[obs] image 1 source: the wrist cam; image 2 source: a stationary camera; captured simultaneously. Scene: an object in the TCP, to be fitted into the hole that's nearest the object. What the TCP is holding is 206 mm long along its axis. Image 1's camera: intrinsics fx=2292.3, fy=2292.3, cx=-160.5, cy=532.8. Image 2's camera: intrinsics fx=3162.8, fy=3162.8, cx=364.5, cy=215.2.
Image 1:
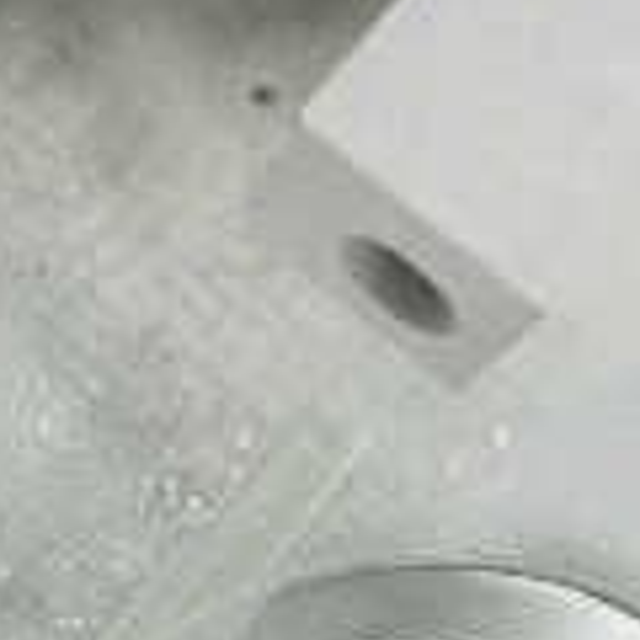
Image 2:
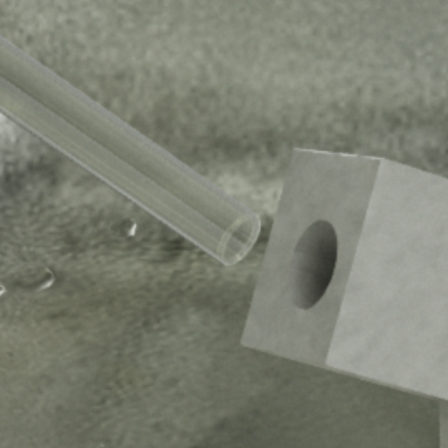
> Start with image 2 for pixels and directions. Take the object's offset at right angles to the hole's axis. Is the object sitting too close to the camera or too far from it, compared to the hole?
Too close

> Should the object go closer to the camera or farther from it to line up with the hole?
Farther

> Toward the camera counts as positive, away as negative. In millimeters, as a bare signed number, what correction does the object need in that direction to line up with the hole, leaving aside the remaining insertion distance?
-5

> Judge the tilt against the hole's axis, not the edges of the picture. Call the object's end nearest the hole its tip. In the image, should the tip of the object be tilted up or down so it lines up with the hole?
up
